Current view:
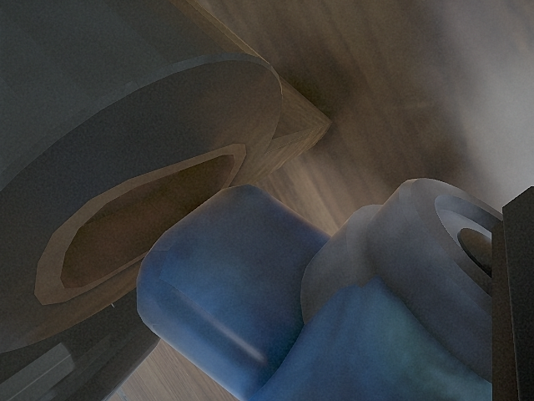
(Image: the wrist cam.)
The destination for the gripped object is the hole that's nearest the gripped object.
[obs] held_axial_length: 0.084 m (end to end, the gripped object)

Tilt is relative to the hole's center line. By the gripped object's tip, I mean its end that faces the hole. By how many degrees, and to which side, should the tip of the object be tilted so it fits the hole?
9° to the right
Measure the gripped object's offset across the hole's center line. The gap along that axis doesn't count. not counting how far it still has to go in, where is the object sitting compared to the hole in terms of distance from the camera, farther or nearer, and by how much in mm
farther, 3 mm
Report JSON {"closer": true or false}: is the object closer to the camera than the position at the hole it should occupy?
{"closer": false}
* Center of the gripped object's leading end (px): (182, 228)
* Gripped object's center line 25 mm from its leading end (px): (285, 303)
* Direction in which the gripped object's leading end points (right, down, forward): [-0.82, -0.56, 0.12]
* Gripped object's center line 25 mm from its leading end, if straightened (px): (272, 321)
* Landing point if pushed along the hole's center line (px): (170, 215)
